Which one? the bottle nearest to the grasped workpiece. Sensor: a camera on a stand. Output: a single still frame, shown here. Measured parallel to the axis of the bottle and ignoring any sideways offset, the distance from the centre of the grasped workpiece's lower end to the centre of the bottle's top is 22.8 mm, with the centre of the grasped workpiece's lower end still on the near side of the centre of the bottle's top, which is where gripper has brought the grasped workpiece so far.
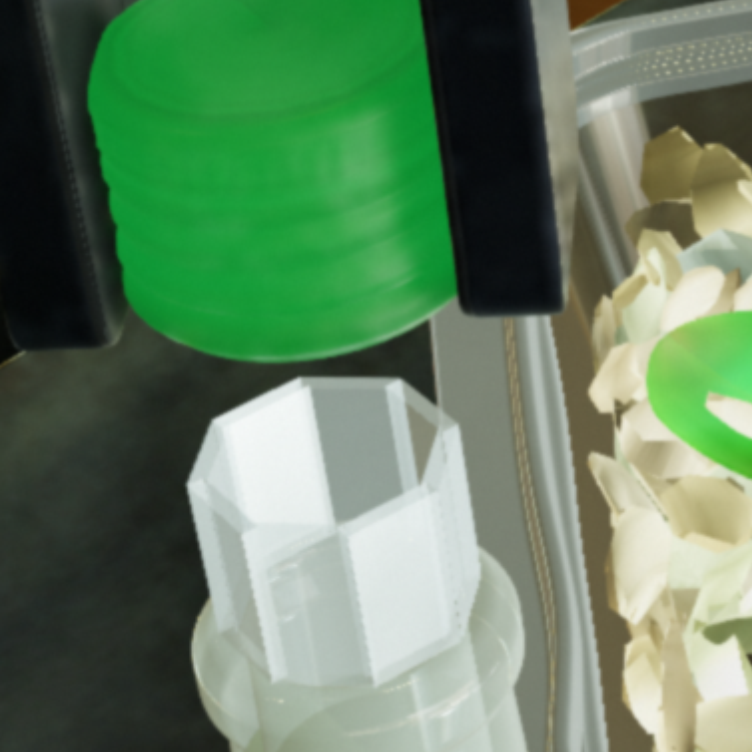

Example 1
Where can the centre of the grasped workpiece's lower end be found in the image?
[312, 269]

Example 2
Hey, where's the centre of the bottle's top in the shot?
[322, 454]

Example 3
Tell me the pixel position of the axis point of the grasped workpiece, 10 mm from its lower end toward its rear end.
[288, 139]

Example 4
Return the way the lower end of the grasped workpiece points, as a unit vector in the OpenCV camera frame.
[0.15, 0.79, 0.60]

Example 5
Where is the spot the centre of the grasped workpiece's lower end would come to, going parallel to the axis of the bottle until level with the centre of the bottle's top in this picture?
[360, 533]

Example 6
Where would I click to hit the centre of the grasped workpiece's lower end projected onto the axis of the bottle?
[274, 193]

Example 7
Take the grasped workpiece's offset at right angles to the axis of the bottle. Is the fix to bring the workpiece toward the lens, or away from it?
Away from the lens, 10 mm.

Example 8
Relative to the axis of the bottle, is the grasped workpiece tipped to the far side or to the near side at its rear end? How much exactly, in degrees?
3° to the far side

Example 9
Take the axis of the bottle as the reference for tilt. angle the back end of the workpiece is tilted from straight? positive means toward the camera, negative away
-3°

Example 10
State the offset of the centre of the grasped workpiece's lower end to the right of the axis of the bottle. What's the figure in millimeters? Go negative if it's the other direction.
2
